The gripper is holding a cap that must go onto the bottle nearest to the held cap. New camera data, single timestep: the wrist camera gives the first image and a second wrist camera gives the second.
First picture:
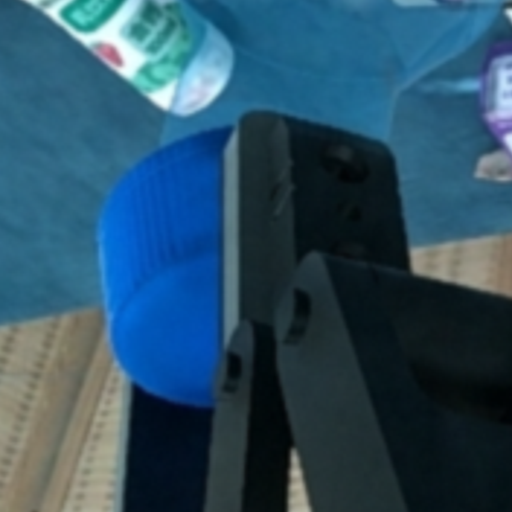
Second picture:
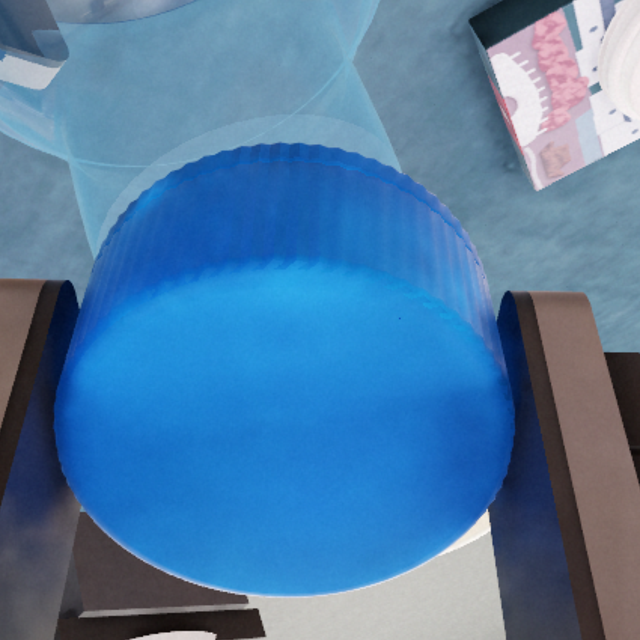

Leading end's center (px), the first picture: (235, 220)
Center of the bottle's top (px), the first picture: (266, 168)
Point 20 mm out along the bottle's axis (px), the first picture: (235, 283)
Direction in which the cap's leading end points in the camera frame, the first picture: [-0.17, -0.71, 0.68]
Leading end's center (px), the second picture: (290, 320)
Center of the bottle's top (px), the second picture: (256, 235)
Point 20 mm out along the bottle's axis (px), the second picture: (313, 390)
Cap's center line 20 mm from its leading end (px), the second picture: (285, 458)
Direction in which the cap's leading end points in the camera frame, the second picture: [-0.02, -0.60, 0.80]
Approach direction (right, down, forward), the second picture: [-0.31, -0.79, 0.53]
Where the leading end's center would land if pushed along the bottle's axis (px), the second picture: (263, 247)
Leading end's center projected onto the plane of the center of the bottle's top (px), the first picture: (251, 165)

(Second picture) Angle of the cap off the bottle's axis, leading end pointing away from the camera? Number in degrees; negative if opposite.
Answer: 21.8

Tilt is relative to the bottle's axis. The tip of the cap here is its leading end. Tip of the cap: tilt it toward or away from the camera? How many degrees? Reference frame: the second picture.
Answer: Toward, 21.8°

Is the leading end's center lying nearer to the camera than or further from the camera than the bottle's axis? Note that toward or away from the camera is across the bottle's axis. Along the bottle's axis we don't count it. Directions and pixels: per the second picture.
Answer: Further

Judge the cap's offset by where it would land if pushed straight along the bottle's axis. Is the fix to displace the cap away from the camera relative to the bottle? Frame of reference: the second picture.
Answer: No

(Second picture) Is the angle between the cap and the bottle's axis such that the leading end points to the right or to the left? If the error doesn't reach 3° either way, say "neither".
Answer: Right

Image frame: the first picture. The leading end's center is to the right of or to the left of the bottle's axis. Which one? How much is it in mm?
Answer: Left, 2.4 mm

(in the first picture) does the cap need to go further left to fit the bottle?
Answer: no
